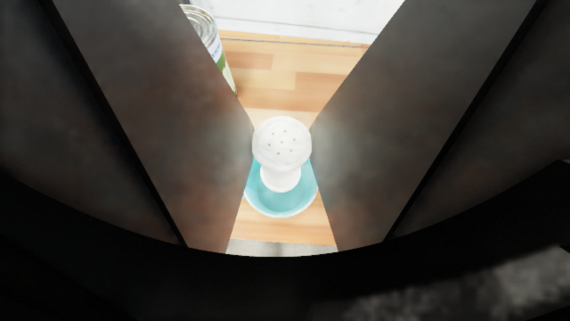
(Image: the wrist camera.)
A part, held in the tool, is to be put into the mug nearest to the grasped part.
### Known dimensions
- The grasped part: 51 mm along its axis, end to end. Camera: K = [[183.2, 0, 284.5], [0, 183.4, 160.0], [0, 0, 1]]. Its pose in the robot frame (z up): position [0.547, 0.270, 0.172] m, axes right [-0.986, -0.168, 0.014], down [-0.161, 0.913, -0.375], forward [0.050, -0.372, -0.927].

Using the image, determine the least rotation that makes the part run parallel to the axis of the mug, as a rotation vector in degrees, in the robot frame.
[1, 1, 0]

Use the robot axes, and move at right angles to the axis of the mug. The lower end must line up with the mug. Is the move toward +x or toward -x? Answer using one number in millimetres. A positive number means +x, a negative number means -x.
0

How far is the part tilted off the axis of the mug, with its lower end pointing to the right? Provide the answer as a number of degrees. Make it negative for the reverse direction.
-1

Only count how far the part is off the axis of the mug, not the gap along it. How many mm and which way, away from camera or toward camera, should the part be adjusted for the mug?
2 mm toward the camera.

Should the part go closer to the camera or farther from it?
Closer

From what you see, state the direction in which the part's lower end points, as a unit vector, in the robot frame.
[0.02, -0.01, -1.00]

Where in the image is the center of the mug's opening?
[280, 176]

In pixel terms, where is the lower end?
[280, 172]

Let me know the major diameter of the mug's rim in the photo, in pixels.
74

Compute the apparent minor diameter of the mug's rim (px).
71

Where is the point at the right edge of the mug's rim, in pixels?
[317, 175]

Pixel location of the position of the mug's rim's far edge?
[279, 143]

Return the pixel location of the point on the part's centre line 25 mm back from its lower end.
[281, 160]

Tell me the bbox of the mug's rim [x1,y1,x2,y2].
[243, 143, 317, 215]

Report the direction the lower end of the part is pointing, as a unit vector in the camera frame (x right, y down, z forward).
[-0.03, 0.36, 0.93]

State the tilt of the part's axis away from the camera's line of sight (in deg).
17

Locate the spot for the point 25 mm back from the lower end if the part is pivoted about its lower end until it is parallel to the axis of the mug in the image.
[280, 160]

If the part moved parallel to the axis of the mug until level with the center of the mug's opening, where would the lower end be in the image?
[280, 173]

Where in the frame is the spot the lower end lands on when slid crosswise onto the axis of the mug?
[280, 175]
